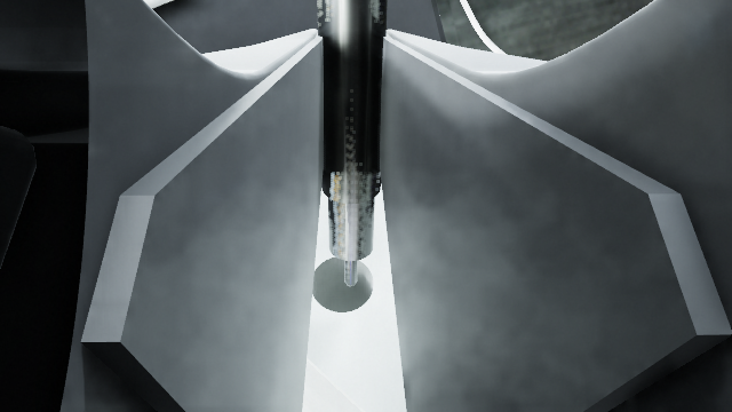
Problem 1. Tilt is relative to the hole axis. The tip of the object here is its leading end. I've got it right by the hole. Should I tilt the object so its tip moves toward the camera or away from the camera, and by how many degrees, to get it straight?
Tip away from the camera, 20°
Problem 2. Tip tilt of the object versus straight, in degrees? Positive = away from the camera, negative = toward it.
-20°
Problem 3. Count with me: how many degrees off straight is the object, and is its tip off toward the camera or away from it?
20 degrees, toward the camera.
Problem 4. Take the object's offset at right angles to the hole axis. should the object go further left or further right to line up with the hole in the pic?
further left
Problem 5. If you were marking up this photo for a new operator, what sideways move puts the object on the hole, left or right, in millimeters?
Left, 2 mm
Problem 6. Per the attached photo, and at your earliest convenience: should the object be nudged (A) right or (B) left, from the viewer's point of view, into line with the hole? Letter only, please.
B
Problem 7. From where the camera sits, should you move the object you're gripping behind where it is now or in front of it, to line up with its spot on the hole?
Behind
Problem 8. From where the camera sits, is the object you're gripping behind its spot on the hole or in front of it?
In front
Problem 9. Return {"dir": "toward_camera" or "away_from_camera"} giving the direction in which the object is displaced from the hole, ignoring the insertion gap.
{"dir": "toward_camera"}
